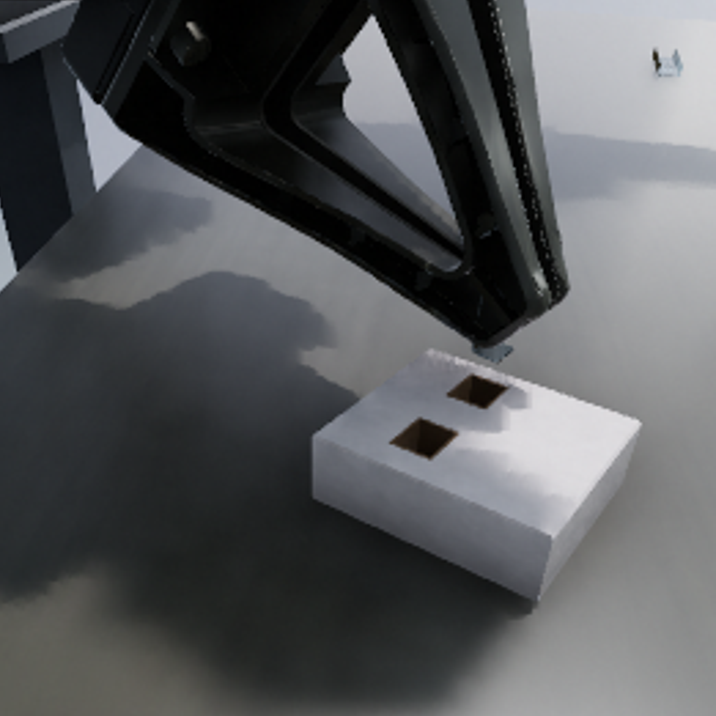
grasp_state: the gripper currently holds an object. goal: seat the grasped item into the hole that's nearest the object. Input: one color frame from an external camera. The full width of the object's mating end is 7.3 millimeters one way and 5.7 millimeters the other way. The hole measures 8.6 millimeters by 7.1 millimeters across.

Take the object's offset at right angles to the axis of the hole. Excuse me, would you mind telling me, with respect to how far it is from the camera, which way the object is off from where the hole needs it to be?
Too far from the camera
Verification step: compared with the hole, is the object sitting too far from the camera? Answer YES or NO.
YES
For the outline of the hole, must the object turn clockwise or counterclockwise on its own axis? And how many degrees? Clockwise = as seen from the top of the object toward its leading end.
Can't tell exactly from this view: somewhere between 14.0° clockwise and 18.0° counterclockwise. A closer look or another angle would help.
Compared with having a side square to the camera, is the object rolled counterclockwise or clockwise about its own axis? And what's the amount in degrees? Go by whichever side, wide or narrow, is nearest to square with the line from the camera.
Hard to tell from this view: somewhere between 38.0° clockwise and 7.0° clockwise. A closer look or another angle would help.
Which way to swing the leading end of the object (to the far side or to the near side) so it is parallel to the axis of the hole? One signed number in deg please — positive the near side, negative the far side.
-2.4
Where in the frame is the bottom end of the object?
(491, 351)
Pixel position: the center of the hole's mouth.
(478, 391)
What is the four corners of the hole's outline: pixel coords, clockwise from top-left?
(449, 394), (472, 375), (506, 387), (484, 407)
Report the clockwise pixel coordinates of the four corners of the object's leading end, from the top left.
(469, 353), (486, 340), (513, 350), (497, 364)
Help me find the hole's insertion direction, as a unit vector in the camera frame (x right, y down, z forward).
[-0.05, 0.76, 0.65]
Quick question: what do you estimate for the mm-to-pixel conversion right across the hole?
5.6
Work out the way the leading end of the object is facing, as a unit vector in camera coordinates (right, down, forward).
[-0.15, 0.77, 0.63]
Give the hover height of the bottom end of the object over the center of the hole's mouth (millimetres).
6.5
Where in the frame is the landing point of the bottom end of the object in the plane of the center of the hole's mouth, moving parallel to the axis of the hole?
(486, 383)
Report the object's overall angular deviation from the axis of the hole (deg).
5.9
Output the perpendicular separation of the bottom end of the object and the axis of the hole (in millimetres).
3.3
